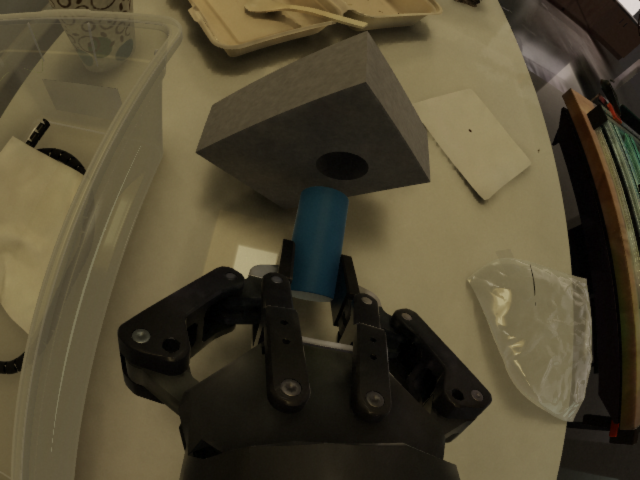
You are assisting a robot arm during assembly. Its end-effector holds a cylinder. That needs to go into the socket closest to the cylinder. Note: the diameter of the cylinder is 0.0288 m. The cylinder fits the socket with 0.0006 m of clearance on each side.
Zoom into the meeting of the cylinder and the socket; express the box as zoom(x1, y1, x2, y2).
zoom(260, 120, 500, 360)
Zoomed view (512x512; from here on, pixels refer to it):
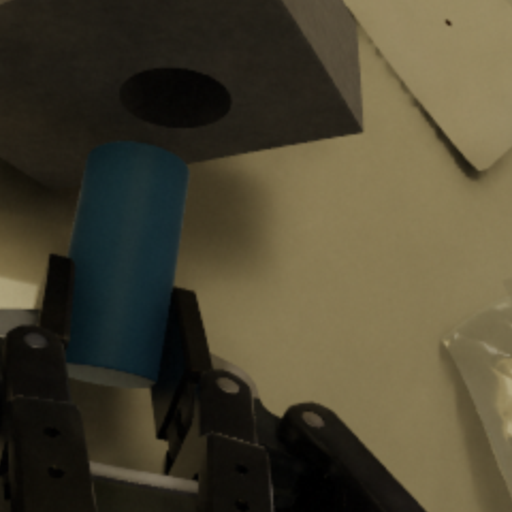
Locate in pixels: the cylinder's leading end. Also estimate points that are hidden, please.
(138, 166)
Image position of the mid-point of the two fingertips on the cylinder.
(113, 303)
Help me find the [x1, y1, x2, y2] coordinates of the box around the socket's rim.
[119, 67, 231, 128]
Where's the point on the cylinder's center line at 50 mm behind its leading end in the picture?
(107, 342)
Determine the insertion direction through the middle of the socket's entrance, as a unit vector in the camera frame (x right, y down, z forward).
[0.11, -0.94, 0.33]
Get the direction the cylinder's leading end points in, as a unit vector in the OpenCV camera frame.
[0.16, -0.93, 0.32]
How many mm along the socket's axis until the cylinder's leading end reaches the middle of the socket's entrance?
13.5 mm
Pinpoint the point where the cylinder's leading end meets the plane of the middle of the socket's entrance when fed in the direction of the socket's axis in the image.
(143, 124)
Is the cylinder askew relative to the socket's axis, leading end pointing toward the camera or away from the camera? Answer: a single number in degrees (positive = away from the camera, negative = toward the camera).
0
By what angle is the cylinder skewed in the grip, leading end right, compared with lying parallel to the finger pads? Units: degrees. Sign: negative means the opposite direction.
-2
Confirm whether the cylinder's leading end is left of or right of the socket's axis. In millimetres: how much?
Left, 8.1 mm
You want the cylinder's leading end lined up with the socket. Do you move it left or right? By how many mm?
Right, 8.1 mm
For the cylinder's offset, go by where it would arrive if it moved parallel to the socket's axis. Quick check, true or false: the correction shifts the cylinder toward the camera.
True
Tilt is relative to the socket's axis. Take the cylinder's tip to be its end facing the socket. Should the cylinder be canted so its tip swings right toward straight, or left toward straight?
Left
